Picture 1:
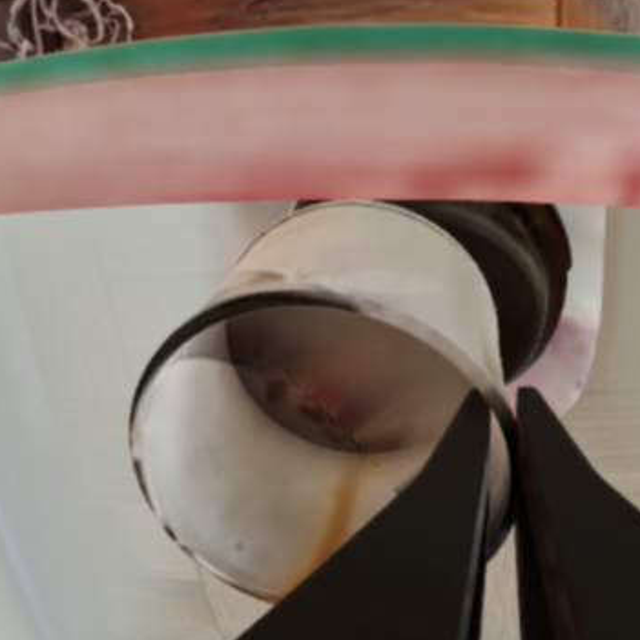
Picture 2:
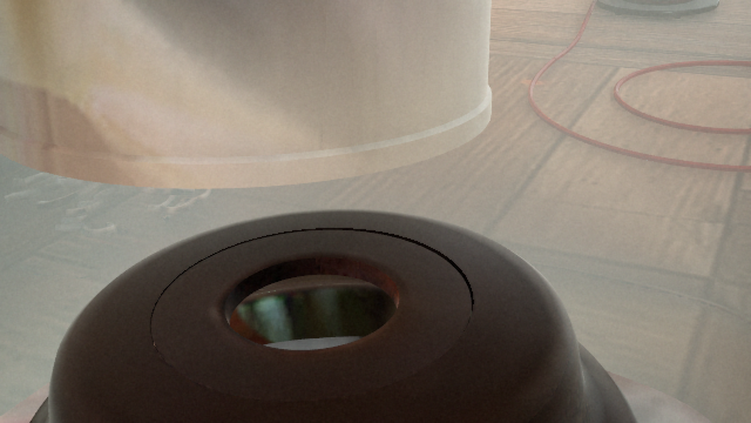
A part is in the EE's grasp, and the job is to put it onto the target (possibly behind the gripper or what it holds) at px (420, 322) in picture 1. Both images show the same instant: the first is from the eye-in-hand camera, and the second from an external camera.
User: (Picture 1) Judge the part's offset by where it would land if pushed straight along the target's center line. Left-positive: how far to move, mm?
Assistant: -14.6 mm
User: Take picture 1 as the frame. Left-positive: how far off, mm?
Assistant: 14.6 mm
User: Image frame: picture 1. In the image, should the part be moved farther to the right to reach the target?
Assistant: Yes
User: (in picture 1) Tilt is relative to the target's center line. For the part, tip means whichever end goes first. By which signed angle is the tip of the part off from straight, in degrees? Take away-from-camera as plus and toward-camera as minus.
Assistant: +4.9°
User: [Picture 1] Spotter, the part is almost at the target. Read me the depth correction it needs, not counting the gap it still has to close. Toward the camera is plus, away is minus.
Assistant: -5.8 mm
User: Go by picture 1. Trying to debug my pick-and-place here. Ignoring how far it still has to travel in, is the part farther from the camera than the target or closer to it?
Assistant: Closer
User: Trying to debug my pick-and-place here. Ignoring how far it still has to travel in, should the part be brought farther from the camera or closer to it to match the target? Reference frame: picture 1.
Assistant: Farther
